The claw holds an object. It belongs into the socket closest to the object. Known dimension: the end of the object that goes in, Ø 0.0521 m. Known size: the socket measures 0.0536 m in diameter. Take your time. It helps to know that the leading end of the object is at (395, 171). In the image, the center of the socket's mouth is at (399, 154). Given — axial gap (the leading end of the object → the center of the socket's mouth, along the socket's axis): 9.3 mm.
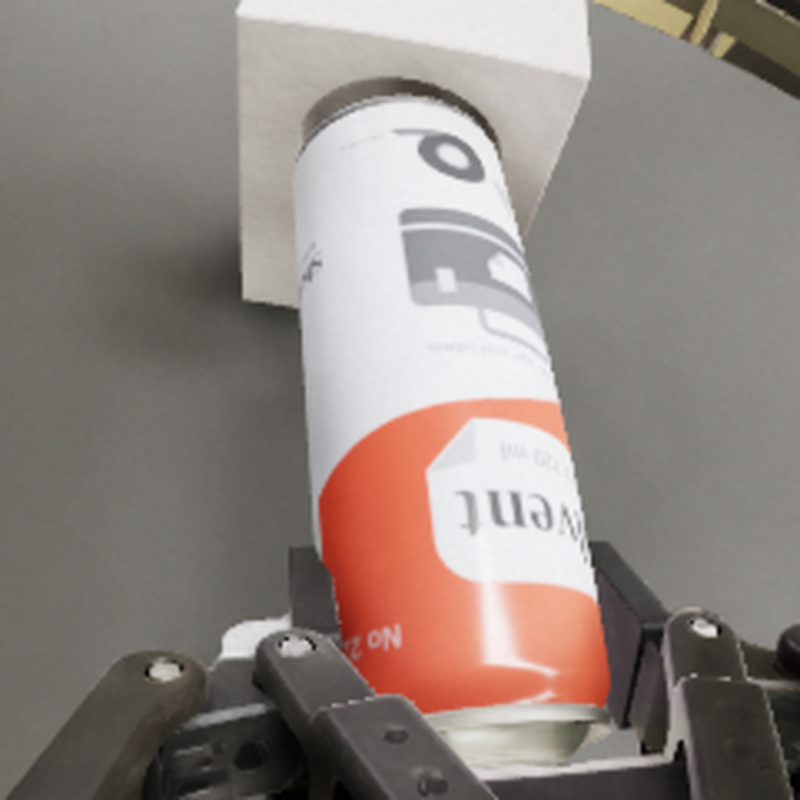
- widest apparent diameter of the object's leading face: 200 px
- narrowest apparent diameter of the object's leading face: 142 px
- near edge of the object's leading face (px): (405, 93)
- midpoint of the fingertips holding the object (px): (445, 580)
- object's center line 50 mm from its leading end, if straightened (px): (369, 330)
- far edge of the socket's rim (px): (389, 218)
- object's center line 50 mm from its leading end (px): (419, 325)

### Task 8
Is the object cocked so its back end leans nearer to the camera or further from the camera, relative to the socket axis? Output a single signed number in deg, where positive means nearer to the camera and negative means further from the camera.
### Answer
4
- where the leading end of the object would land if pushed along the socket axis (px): (398, 146)
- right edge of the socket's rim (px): (499, 172)
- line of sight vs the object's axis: 43 degrees

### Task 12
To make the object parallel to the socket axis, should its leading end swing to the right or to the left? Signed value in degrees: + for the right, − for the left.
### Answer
12

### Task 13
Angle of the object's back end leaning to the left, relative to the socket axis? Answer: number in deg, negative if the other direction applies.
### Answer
-12

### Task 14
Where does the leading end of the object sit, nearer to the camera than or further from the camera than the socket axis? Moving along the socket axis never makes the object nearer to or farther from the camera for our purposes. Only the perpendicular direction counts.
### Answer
nearer
